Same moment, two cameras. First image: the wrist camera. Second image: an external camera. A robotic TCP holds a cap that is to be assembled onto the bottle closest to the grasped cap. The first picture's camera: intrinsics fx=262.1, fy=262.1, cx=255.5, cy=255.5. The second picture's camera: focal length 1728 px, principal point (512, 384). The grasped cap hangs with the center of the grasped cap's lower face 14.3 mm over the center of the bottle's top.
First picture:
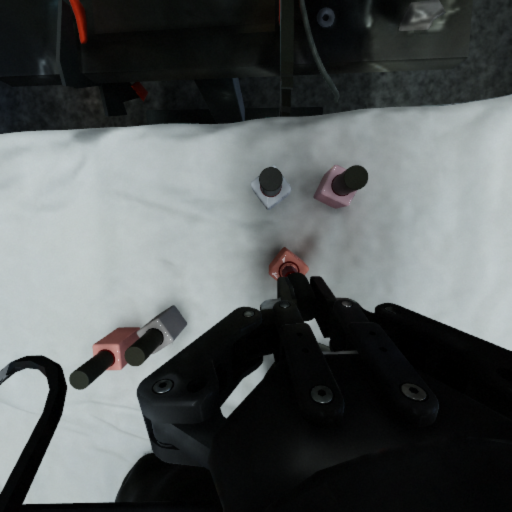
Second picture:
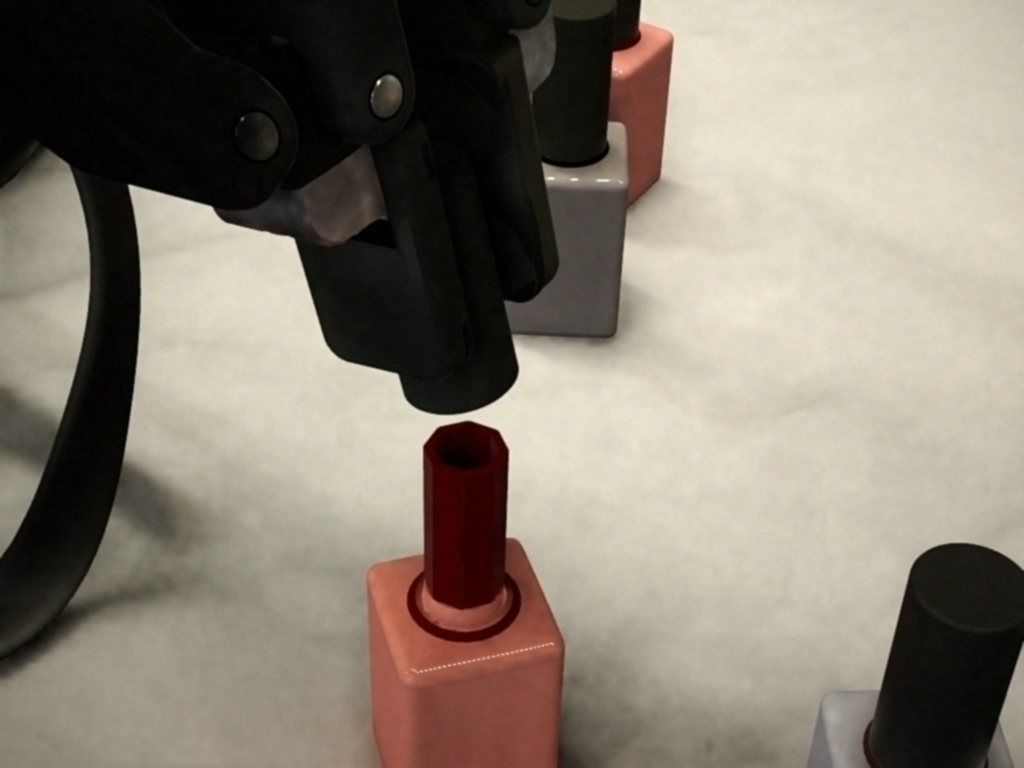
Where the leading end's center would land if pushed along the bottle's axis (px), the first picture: (294, 279)
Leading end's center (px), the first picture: (295, 283)
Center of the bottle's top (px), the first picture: (291, 279)
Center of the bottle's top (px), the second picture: (466, 448)
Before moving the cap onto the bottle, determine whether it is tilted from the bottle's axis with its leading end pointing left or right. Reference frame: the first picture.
Left
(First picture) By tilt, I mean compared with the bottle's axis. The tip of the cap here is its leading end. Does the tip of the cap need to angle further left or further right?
Further right
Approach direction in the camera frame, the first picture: [0.06, -0.12, 0.99]
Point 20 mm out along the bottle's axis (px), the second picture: (467, 342)
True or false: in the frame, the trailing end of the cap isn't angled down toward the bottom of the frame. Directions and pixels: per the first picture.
False
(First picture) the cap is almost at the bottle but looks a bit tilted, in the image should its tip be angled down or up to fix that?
its tip should be angled down.
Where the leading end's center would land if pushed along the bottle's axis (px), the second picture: (460, 454)
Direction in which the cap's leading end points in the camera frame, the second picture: [0.19, 0.80, 0.58]
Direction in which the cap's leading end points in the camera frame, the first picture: [-0.02, -0.33, 0.95]
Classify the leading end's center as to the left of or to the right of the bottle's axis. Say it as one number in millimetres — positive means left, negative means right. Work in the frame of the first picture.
-1.6
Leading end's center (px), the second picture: (461, 379)
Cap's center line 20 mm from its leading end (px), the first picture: (300, 297)
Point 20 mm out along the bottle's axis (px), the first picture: (294, 285)
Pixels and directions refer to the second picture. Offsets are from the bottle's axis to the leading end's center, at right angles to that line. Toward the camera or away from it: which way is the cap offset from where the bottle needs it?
Toward
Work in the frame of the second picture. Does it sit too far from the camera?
No.
